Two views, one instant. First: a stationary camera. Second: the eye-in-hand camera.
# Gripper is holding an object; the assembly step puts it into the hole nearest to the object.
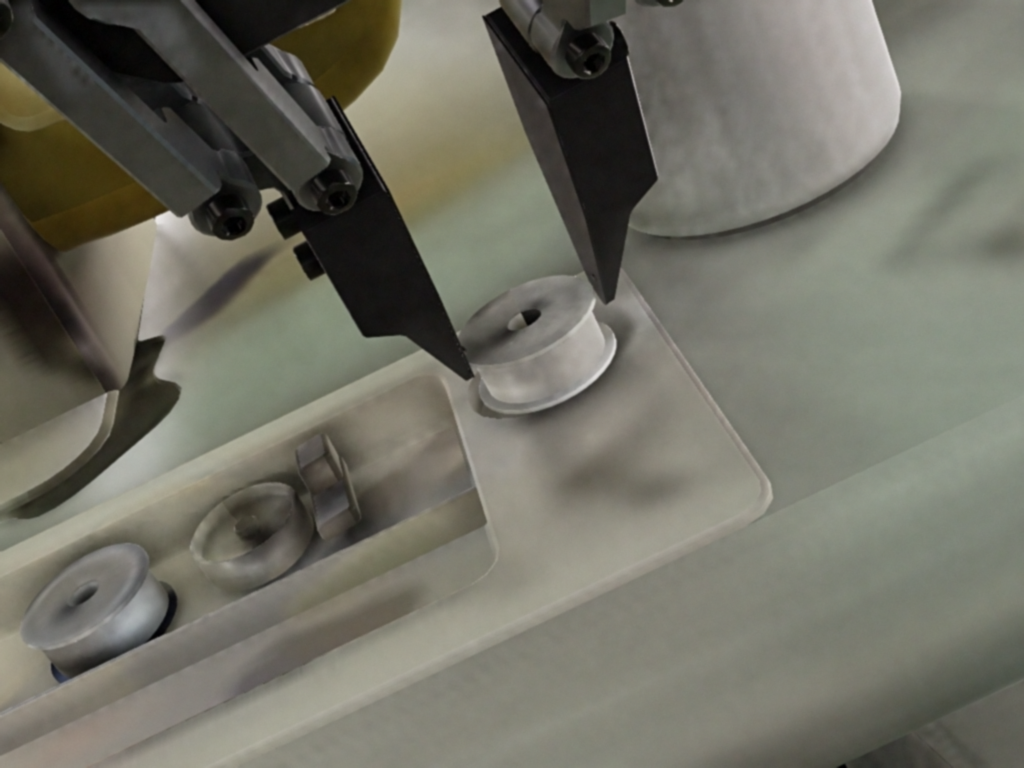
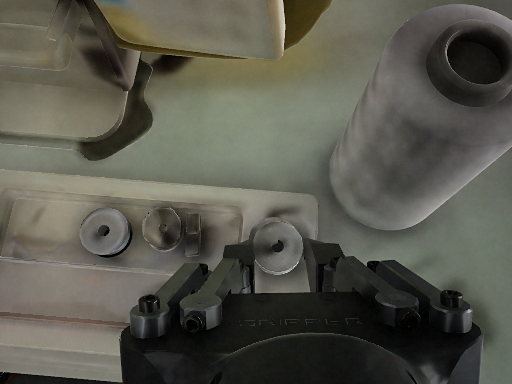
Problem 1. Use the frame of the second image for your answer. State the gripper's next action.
Shift the object 1.5 mm left and 4.5 mm up in the image. Then guide it straight in.

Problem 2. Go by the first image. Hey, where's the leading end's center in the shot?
[548, 367]

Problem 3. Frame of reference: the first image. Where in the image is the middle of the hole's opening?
[537, 369]

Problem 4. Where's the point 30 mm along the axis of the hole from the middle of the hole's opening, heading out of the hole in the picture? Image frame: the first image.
[468, 227]

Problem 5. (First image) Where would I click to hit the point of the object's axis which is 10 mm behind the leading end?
[525, 321]

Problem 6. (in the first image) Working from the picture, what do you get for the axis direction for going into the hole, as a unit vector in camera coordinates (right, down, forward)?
[0.39, 0.78, 0.48]

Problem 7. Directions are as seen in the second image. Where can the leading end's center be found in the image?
[276, 250]

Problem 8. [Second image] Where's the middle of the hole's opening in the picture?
[273, 242]

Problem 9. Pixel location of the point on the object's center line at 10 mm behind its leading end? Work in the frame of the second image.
[277, 246]

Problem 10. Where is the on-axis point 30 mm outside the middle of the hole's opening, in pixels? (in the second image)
[276, 229]

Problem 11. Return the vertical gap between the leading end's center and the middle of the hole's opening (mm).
1.8

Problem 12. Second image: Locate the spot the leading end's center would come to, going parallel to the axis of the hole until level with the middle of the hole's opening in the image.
[276, 250]

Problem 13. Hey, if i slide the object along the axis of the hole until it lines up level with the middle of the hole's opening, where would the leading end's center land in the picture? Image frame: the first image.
[551, 375]
